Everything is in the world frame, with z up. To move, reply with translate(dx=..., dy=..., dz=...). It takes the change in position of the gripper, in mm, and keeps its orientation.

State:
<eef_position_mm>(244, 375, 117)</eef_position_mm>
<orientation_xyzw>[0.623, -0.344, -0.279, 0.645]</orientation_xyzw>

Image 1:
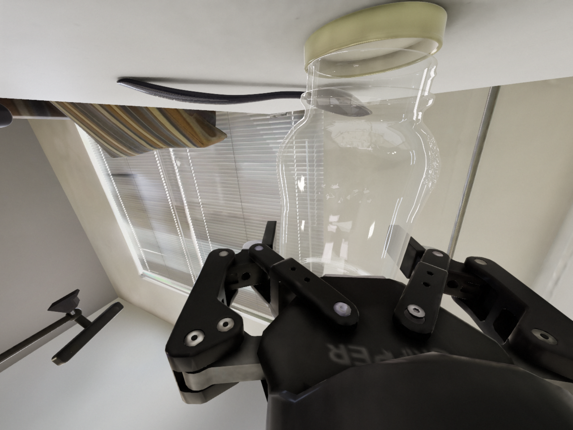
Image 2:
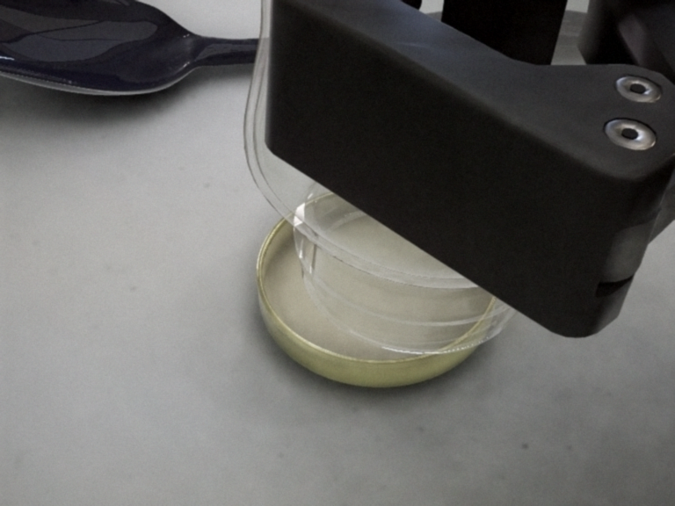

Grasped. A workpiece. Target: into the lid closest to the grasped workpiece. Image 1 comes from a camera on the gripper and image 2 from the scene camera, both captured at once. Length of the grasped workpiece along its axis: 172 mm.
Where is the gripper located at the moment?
(244, 375, 117)
